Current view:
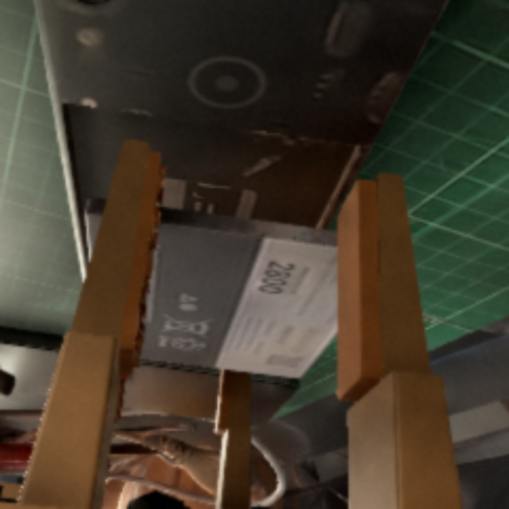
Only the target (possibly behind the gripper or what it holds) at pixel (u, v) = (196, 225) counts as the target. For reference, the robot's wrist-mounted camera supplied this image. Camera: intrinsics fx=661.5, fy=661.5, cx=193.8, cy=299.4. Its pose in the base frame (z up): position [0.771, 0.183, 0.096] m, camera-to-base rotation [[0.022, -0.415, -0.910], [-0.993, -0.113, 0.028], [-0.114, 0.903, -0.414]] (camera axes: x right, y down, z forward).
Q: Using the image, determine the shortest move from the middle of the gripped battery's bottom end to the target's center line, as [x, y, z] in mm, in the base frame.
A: [-4.2, 7.7, 0.0]

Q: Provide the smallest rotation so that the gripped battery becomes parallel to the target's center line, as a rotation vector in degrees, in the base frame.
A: [-1, 0, 0]

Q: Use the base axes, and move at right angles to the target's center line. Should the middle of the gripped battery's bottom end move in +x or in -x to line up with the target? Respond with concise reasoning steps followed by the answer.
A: Move right ≈ -7.7 mm, along [-0.02, -1.00, 0.00]
Move away from the camera ≈ 4.4 mm, along [-1.00, 0.02, 0.00]
x: -7.7 × -0.02 + 4.4 × -1.0 = -4.2 mm
=> -x

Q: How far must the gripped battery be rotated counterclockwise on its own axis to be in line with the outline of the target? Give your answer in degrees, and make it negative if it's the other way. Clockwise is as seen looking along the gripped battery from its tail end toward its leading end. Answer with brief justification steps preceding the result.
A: Across its leading end, its midline runs from (95, 284) to (340, 318)
Matched to the target, that would run from (95, 285) to (340, 317)
So it's rolled about 1° clockwise
=> 1

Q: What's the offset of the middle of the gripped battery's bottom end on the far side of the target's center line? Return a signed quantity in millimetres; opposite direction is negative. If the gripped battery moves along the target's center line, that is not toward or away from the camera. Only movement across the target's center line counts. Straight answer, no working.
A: -4.4

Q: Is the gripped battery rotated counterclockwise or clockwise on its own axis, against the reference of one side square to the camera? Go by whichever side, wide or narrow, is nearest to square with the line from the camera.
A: clockwise

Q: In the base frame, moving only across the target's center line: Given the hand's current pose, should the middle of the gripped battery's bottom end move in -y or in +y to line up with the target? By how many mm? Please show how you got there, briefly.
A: Move right ≈ -7.7 mm, along [-0.02, -1.00, 0.00]
Move away from the camera ≈ 4.4 mm, along [-1.00, 0.02, 0.00]
y: -7.7 × -1.0 + 4.4 × 0.02 = 7.8 mm
=> 7.8 mm +y

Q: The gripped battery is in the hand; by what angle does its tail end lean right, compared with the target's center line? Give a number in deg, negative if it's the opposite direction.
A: 1

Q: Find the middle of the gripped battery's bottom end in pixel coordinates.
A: (218, 301)

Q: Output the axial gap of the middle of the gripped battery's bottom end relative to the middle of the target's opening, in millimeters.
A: 22.8

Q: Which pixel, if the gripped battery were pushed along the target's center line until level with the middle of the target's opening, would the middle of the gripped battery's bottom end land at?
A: (227, 219)

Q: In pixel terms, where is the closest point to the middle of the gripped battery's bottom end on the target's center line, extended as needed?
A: (186, 304)
